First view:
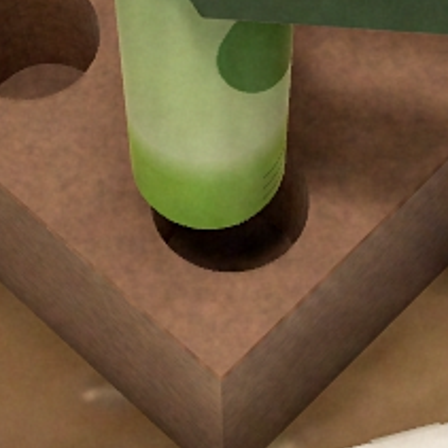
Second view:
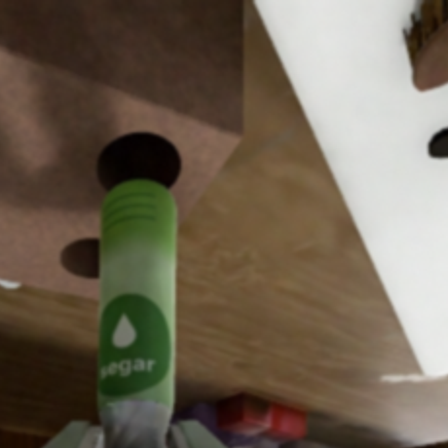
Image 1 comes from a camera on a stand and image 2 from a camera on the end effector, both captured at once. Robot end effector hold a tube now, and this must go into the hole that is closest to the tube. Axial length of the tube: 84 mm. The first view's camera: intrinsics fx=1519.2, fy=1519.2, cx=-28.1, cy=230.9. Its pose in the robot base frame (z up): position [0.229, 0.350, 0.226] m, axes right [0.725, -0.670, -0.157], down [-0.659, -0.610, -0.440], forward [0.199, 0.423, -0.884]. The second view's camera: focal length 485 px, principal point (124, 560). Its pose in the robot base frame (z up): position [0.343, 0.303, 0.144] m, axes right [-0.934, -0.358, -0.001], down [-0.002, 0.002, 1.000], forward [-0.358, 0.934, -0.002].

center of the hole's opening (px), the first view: (229, 198)
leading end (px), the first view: (207, 166)
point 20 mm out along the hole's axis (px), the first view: (227, 122)
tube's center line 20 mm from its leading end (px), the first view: (206, 85)
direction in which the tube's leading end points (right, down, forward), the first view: [0.15, 0.43, 0.89]
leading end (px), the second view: (138, 206)
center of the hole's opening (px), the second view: (138, 169)
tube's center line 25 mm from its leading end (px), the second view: (138, 303)
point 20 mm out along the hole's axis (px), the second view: (138, 249)
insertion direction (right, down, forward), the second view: [0.00, -1.00, 0.00]
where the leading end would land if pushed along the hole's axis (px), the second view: (138, 178)
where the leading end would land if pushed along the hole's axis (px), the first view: (208, 191)
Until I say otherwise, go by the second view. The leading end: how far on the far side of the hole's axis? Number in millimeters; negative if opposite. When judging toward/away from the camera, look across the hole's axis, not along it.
2.9
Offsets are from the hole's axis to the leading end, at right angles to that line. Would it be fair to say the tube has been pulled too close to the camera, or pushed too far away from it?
pushed
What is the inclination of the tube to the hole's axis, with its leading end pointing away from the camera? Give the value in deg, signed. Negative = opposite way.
0.9
